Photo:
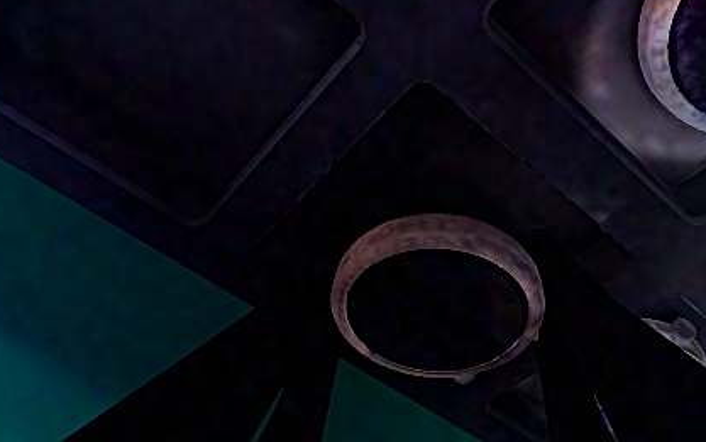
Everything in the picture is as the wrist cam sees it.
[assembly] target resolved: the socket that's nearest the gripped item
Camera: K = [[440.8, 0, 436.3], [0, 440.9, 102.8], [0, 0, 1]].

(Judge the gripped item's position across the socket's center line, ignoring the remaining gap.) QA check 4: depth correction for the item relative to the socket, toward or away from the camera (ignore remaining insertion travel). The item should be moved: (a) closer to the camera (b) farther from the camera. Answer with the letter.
a
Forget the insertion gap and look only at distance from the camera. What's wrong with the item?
Too far from the camera.
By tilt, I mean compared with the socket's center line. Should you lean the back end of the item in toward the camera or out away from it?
toward
